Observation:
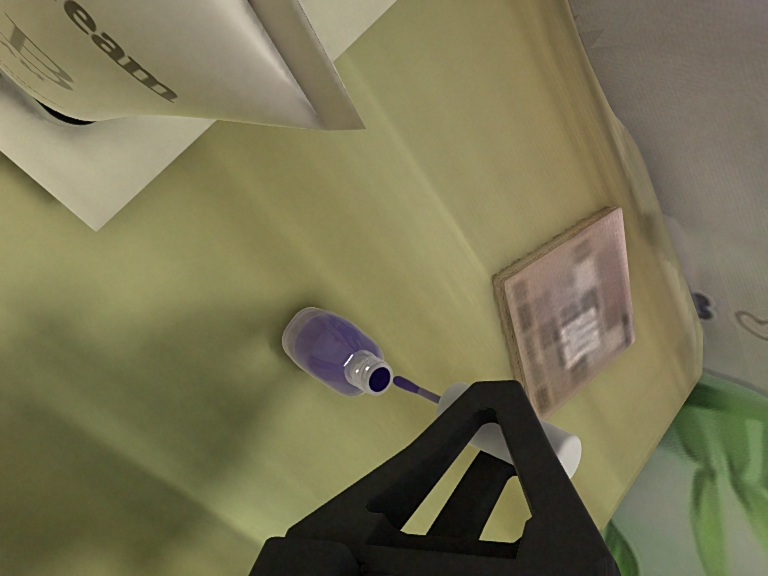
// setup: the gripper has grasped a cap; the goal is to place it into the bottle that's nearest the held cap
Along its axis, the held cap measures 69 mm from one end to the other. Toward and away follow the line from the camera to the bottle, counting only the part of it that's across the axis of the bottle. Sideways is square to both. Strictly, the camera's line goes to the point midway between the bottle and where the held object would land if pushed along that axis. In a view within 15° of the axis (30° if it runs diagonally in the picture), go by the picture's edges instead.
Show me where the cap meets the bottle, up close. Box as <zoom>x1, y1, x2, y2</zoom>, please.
<zoom>360, 340, 470, 450</zoom>
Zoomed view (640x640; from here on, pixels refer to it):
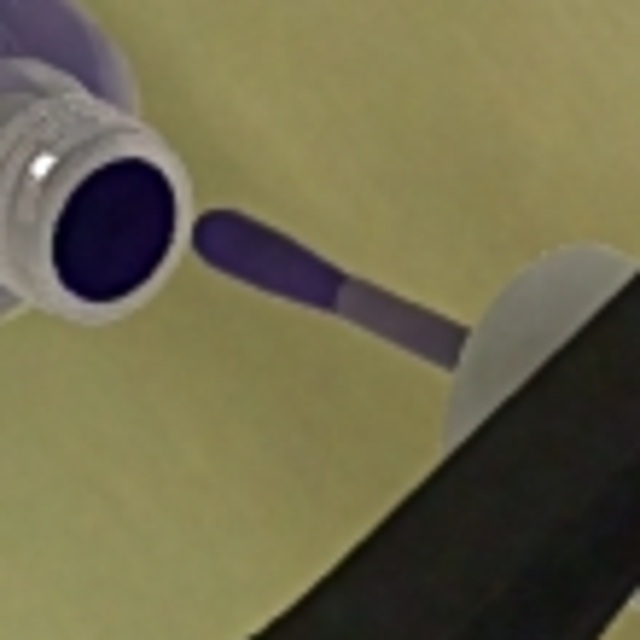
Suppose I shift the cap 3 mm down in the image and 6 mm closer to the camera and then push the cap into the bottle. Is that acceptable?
No. Tilt the cap's tail end 4 degrees down in the image and 6 degrees closer to the camera, pivoting on its leading end. Then make that move, and push it straight in.
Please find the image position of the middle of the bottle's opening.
[116, 231]
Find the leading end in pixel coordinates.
[207, 231]
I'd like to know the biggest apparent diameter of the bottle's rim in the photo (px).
151 px
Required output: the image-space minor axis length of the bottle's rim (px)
113 px
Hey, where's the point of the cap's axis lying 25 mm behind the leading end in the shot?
[510, 373]
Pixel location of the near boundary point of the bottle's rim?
[66, 201]
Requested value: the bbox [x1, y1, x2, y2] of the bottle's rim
[53, 160, 176, 301]
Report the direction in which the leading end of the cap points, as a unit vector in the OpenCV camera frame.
[-0.66, -0.20, 0.72]
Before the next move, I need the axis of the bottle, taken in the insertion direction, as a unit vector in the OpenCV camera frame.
[-0.57, -0.21, 0.80]
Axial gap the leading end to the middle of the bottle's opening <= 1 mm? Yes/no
yes
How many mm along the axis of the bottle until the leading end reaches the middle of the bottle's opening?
0 mm
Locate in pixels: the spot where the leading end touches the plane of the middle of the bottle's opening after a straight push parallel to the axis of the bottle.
[204, 229]
